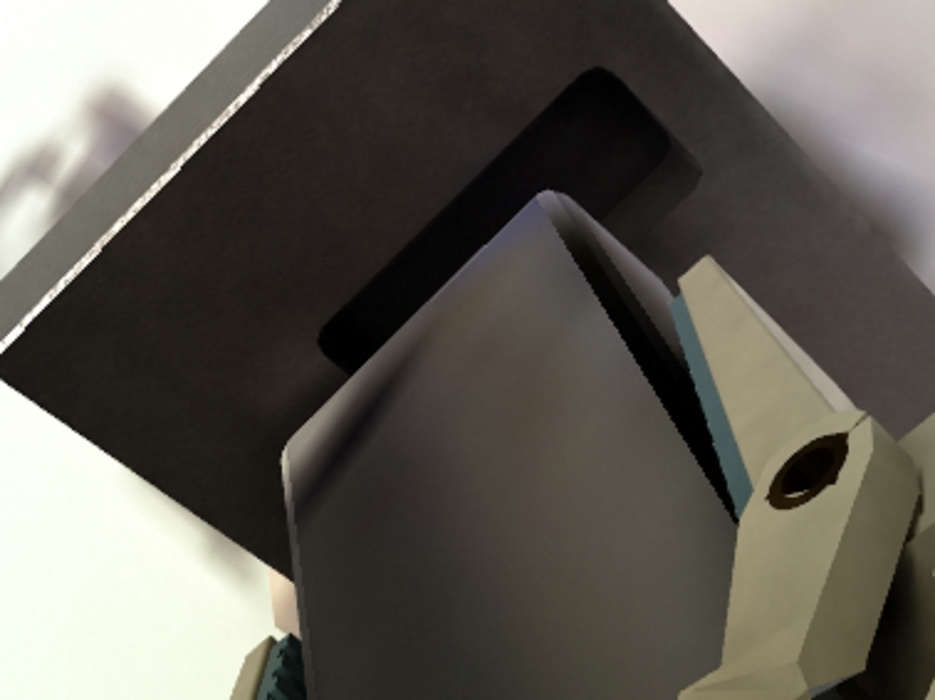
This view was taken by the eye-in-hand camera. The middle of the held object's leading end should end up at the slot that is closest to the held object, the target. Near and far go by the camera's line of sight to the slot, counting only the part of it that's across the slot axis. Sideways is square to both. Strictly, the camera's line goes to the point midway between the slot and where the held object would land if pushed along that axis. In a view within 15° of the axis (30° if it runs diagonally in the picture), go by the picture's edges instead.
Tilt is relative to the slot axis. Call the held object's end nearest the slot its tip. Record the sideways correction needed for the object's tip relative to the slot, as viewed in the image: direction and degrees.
Left, 3°
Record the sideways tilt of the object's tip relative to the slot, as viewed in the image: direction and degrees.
Right, 3°
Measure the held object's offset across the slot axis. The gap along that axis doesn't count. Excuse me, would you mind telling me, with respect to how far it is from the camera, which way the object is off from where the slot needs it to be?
Too far from the camera
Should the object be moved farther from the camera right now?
No
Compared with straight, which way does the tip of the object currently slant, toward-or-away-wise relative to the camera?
Away from the camera
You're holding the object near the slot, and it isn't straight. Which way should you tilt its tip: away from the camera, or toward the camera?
toward
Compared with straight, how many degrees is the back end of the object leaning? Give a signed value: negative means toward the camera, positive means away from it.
-3°
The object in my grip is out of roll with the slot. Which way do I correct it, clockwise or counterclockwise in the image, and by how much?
Clockwise, by 2°.
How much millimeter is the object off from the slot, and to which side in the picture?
13 mm to the left
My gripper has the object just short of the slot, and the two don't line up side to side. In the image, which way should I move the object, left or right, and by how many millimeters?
Right, 13 mm
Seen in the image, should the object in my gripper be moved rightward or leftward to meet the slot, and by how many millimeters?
Rightward, 13 mm
